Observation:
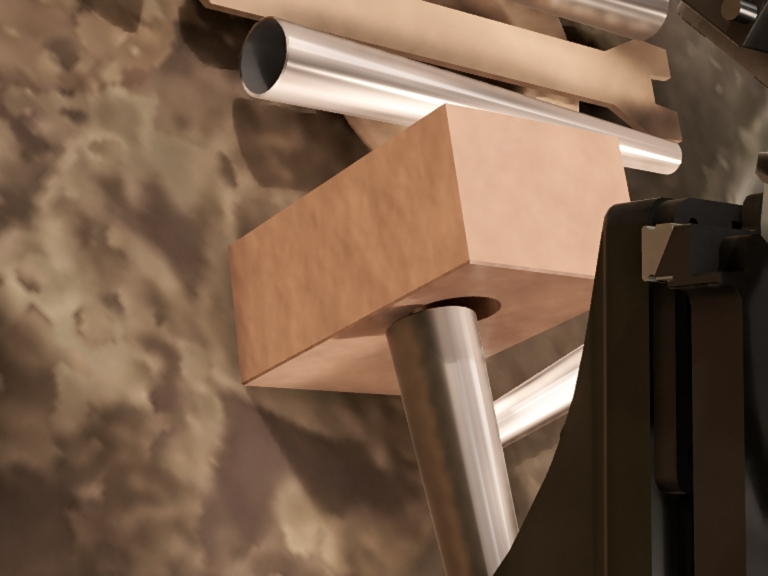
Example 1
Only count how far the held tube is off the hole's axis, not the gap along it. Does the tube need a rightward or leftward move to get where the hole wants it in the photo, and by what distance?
Rightward, 5.6 mm
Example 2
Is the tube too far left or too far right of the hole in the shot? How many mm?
Left, 5.6 mm
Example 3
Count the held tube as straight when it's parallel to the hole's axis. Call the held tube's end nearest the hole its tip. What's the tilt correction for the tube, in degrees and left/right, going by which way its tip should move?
4° right
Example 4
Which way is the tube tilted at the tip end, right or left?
Left
